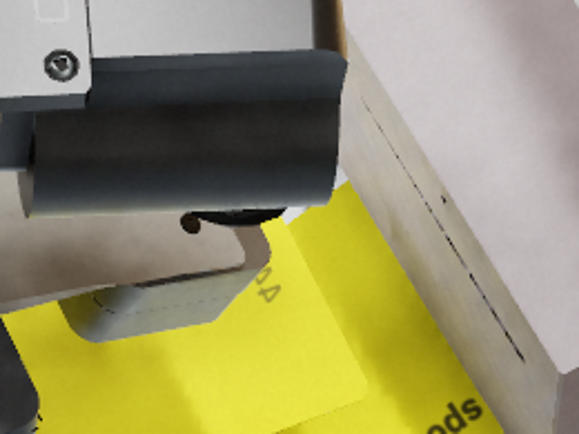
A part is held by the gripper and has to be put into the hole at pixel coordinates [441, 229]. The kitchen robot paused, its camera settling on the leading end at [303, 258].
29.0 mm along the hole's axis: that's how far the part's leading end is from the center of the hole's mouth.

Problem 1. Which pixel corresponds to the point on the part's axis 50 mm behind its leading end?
[106, 334]
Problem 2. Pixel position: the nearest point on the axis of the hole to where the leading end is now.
[331, 285]
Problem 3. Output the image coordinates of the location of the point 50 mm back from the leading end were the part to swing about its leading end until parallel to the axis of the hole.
[111, 356]
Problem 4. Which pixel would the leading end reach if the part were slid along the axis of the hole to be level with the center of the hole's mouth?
[412, 203]
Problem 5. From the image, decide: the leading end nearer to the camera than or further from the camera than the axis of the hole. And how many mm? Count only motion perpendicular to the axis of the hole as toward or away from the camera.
Hard to tell from this view: somewhere between 8 mm further and 19 mm further. A closer look or another angle would help.
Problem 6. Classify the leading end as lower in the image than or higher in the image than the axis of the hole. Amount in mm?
Higher, 8 mm
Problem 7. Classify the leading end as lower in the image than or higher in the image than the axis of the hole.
Higher
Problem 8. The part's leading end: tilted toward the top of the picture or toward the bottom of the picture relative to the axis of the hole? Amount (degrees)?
Down, 6°
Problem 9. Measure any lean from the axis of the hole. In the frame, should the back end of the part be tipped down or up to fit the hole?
down
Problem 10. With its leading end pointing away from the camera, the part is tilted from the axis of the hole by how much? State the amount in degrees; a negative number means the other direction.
+5
